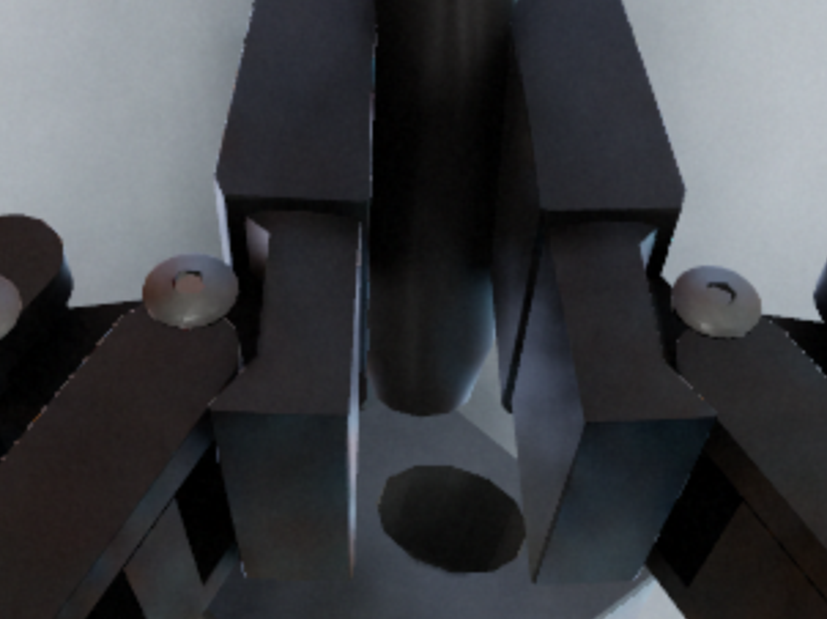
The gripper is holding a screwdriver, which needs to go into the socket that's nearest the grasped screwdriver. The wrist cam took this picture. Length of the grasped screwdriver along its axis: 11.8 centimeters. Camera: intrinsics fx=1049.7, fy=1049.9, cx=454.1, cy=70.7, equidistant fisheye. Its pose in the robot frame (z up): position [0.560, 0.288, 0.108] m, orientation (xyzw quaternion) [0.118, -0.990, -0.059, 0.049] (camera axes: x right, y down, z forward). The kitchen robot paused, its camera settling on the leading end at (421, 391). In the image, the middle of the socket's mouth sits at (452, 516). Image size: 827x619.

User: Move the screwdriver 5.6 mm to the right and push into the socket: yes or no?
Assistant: No. Tilt the screwdriver's rear end 10 deg to the right and 7 deg further from the camera, pivoting on its leading end. Then make that move, and slide it straight in.
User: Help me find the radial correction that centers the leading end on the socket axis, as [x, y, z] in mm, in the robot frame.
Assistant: [-5.3, 0.4, 1.7]
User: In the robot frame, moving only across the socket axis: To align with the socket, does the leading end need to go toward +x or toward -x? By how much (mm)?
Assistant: 5.3 mm -x
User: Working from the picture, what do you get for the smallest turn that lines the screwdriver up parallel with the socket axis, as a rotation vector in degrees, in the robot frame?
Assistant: [5, -3, -11]
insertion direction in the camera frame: [-0.25, 0.91, 0.33]
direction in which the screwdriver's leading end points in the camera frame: [-0.06, 0.91, 0.42]
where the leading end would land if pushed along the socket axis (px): (389, 491)
